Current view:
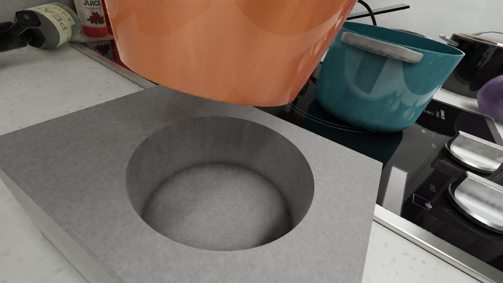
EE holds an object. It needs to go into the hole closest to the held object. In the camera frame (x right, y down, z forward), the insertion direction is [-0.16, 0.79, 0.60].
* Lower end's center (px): (215, 77)
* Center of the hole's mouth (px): (226, 162)
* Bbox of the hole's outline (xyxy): [125, 116, 314, 250]
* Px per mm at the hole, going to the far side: 1.9
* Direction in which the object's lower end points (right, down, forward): [-0.26, 0.87, 0.42]
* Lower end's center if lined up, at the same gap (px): (235, 87)
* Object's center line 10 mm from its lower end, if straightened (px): (217, 42)
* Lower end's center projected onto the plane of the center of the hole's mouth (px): (210, 151)

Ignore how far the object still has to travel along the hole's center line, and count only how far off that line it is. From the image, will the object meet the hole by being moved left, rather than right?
No

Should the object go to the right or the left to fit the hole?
It should go to the right.

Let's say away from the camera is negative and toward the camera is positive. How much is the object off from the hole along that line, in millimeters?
-6 mm

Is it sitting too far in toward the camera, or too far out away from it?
Too far out away from it

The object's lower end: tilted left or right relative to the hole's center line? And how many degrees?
7° left

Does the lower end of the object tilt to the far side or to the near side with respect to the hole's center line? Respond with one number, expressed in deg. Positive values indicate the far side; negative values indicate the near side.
-11
